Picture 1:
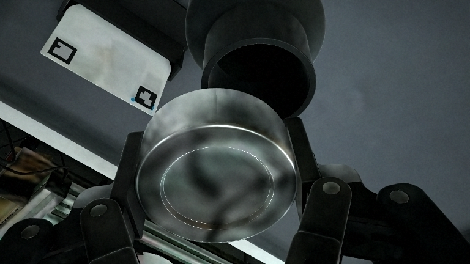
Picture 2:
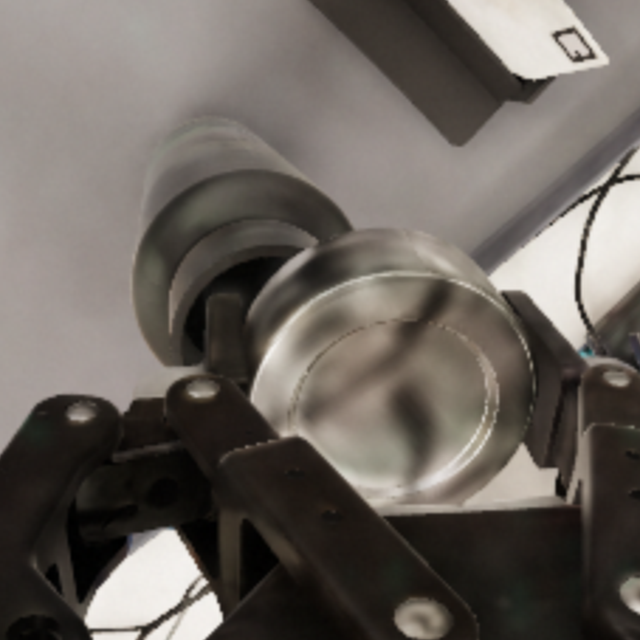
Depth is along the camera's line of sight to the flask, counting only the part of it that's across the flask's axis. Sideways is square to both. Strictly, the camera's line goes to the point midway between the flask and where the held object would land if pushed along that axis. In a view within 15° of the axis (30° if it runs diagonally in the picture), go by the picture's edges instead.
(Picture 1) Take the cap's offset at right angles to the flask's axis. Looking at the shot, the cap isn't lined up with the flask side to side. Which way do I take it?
Right
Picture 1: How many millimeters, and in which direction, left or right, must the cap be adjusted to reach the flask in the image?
17.1 mm, right
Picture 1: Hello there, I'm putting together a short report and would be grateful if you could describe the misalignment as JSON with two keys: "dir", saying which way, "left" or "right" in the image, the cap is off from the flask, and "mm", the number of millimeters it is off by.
{"dir": "left", "mm": 17.1}
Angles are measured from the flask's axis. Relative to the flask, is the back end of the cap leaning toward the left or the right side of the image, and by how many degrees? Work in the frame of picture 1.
Toward the right side, 3 degrees
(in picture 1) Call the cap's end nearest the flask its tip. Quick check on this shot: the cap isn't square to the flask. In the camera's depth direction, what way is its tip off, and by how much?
Away from the camera, 8°
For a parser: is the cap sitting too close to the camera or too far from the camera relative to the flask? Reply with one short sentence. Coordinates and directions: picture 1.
It is too far from the camera.
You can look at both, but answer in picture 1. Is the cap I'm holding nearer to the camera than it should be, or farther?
It's farther than it should be.
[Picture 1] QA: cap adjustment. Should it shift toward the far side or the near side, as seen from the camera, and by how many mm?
Near side, 8.8 mm
